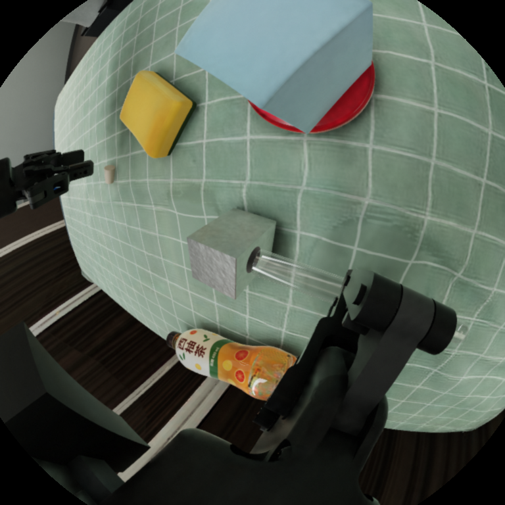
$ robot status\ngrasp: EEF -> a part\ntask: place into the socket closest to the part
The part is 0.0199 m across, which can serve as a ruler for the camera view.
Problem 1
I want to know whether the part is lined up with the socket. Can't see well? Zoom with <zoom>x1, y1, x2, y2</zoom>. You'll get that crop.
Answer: <zoom>220, 200, 370, 350</zoom>
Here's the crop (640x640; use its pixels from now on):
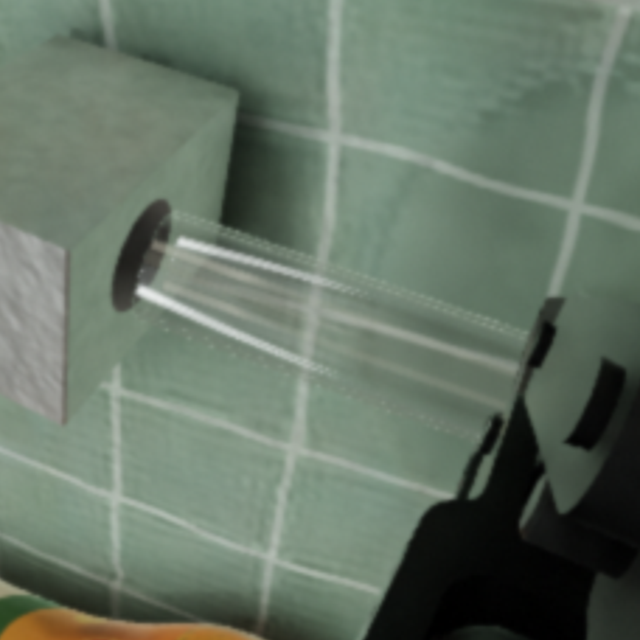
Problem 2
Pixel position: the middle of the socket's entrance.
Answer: (142, 256)
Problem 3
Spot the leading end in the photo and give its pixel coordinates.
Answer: (156, 264)
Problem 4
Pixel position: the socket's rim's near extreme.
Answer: (121, 247)
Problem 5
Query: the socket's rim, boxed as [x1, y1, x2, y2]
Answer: [111, 198, 171, 312]
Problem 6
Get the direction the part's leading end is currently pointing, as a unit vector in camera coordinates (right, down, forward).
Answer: [-0.91, -0.32, 0.27]
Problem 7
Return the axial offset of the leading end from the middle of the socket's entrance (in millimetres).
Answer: 2 mm
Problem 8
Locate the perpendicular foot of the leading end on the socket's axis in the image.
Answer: (152, 260)
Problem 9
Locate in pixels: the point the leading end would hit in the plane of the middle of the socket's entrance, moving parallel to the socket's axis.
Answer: (146, 260)
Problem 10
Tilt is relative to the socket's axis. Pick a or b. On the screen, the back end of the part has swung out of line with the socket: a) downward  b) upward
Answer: b
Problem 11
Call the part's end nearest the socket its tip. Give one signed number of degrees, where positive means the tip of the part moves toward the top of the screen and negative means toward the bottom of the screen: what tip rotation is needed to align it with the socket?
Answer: 2
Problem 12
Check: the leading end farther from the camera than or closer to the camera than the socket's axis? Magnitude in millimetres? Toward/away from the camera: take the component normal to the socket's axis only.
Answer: farther, 3 mm
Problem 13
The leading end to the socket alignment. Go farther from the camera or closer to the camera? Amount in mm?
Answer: closer, 3 mm
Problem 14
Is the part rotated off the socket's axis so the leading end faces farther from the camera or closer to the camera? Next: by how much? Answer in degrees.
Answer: closer, 5 degrees
